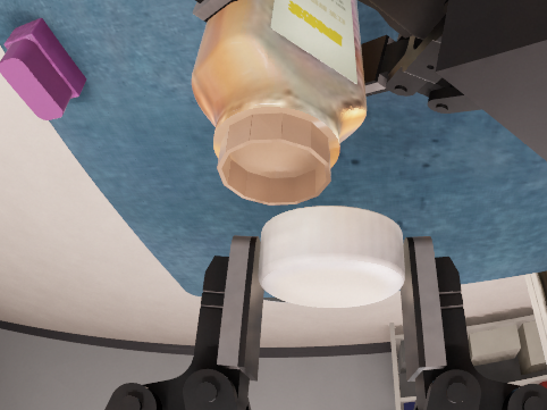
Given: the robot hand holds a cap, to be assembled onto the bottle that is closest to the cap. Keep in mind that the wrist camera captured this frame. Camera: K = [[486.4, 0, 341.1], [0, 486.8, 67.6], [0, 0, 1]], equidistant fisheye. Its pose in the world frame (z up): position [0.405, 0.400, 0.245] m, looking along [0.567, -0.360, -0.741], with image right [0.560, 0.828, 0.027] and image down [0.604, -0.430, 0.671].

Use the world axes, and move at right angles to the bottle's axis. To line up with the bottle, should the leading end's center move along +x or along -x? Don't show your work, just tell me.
-x

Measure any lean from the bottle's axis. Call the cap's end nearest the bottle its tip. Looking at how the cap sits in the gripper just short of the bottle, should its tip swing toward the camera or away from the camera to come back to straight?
Its tip should swing 2° away from the camera.

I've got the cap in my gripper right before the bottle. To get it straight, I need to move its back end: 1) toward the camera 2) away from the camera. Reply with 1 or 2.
1

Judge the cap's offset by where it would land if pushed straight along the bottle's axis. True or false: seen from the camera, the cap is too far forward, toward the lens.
False

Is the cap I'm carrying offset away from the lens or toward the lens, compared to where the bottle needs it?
It's offset away from the lens.

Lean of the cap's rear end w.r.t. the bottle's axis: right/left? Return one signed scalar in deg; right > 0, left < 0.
-1

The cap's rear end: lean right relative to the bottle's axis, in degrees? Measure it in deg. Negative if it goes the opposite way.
-1

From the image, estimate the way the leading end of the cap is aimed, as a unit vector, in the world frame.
[-0.03, 0.03, -1.00]

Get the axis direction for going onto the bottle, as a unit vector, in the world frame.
[0.00, 0.00, -1.00]

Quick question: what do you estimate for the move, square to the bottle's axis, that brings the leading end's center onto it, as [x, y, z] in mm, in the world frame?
[-12.7, -12.4, 0.0]

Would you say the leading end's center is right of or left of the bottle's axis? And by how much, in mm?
18 mm right

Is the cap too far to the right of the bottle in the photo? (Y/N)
Y

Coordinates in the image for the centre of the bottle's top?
[273, 175]

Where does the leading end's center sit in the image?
[331, 238]

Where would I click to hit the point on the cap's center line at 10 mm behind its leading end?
[331, 269]

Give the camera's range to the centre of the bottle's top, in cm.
15.2 cm

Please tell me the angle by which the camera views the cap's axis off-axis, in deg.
65

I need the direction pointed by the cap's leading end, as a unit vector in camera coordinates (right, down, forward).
[-0.01, -0.70, 0.71]

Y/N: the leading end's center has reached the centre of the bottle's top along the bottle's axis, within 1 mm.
no

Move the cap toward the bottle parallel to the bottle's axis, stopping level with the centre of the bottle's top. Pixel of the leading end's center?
[330, 181]

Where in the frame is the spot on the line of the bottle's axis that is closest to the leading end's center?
[269, 232]
